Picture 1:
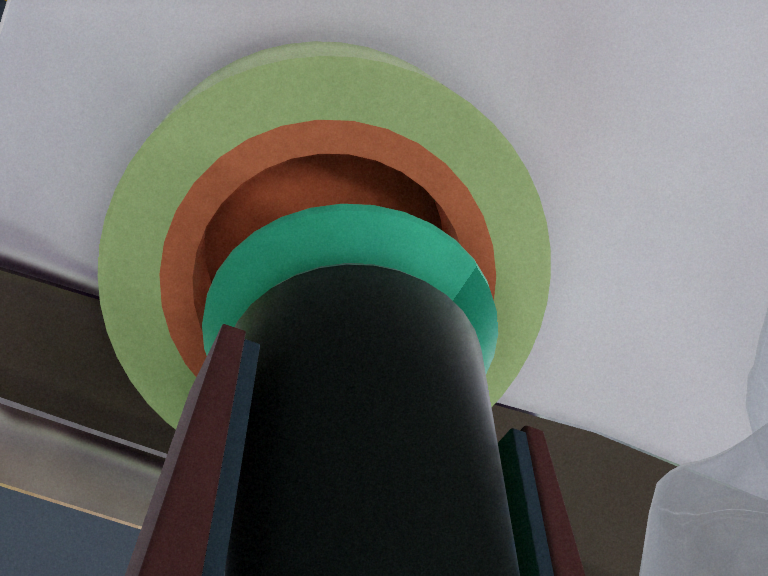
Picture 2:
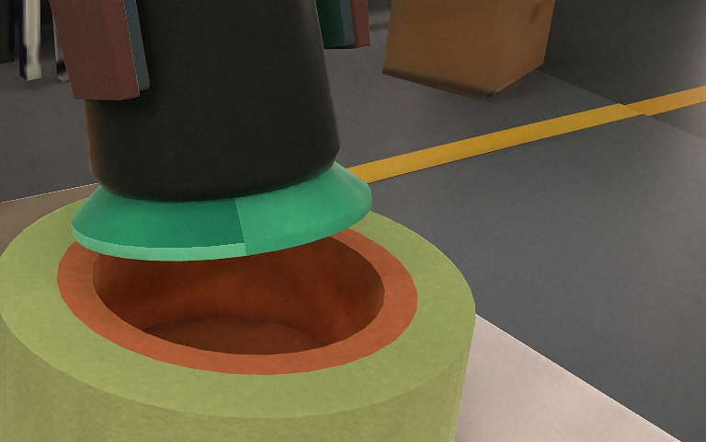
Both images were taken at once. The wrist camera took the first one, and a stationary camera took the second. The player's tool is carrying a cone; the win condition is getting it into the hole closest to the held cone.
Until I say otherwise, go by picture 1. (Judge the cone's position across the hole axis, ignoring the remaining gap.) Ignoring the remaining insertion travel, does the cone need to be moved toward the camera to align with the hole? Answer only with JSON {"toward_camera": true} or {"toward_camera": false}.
{"toward_camera": true}

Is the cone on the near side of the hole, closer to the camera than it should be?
No

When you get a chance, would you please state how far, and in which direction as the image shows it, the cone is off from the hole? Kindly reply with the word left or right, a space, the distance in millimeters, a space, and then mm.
right 2.9 mm

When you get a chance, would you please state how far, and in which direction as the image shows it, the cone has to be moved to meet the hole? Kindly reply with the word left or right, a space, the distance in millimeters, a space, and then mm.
left 2.9 mm

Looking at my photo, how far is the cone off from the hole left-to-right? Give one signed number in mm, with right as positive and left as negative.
+2.9 mm

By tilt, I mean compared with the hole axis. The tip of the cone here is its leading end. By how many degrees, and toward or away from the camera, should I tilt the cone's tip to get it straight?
13 degrees, away from the camera.

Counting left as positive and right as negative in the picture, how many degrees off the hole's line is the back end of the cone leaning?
6°

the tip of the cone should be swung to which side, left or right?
left

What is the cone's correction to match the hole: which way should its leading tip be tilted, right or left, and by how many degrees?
Left, 6 degrees
